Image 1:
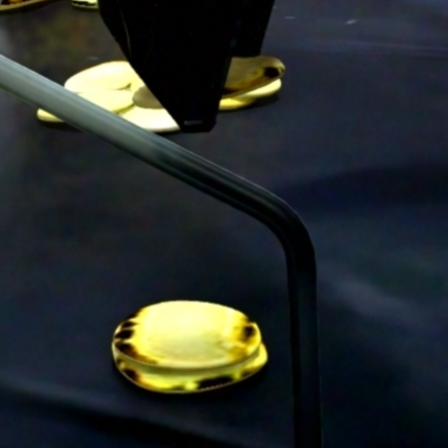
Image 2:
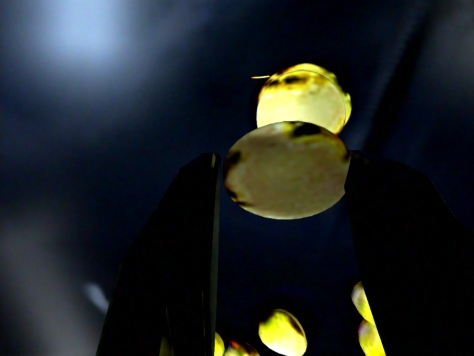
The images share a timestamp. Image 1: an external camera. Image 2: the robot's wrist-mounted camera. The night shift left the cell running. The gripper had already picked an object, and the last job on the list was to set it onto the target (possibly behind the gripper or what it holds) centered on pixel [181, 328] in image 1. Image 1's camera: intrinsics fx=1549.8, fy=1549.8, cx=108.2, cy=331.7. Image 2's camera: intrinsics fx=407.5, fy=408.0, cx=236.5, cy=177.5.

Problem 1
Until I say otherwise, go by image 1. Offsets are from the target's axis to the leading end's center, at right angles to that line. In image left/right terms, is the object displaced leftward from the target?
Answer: No
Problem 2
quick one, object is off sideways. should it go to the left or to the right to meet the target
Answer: to the left
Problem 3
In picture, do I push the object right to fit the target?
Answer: No
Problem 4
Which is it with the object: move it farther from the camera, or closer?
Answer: Move it closer to the camera, 4.4 mm.
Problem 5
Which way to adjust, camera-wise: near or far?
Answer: Near.
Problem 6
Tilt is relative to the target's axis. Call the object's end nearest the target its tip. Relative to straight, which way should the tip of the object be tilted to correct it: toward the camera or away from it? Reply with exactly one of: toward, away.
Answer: away
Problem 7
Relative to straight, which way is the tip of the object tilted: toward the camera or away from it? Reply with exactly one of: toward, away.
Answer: toward
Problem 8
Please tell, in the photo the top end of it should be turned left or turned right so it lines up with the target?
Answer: right
